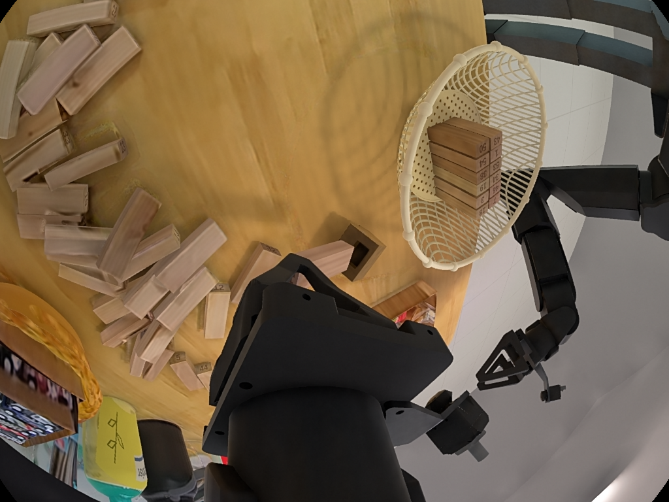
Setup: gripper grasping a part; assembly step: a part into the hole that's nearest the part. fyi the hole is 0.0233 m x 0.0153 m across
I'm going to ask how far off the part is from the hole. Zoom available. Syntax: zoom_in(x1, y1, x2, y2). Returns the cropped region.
zoom_in(300, 210, 400, 310)
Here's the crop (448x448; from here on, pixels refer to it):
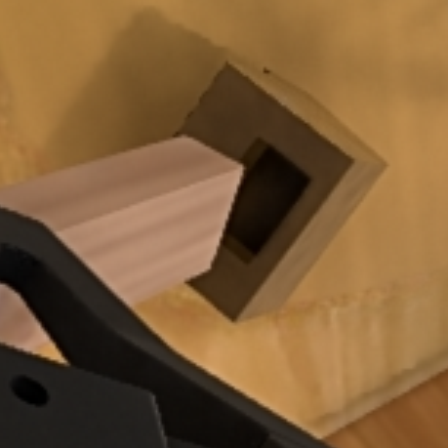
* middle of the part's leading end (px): (197, 202)
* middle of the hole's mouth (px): (253, 200)
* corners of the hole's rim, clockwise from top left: (257, 134), (313, 178), (248, 266), (194, 222)
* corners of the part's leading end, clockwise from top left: (185, 134), (245, 166), (210, 269), (153, 236)
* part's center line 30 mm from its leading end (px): (102, 238)
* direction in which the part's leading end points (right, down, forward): [0.55, -0.18, 0.82]
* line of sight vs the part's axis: 33.7 degrees
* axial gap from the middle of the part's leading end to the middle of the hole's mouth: 35.4 mm
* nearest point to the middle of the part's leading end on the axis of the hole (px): (195, 202)
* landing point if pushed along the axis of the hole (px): (255, 200)
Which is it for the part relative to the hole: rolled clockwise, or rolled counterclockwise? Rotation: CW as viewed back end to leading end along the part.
counterclockwise
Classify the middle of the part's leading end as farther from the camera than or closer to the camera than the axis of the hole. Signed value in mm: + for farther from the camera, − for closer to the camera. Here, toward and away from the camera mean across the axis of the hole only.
-0.5
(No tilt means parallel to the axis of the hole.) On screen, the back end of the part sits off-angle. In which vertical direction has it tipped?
Down
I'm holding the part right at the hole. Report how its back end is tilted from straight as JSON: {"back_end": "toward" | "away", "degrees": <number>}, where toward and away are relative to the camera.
{"back_end": "away", "degrees": 12.2}
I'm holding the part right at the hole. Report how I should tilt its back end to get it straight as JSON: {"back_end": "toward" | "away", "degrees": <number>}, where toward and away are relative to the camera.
{"back_end": "toward", "degrees": 12.2}
